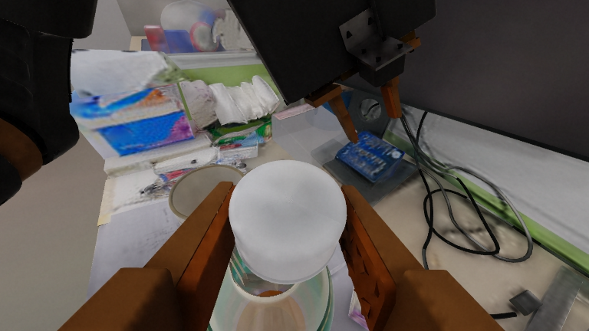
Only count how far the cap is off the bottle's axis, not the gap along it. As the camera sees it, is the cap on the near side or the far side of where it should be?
the far side
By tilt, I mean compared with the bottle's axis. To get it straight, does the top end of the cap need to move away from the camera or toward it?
Away
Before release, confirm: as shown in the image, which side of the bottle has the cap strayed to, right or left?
Right
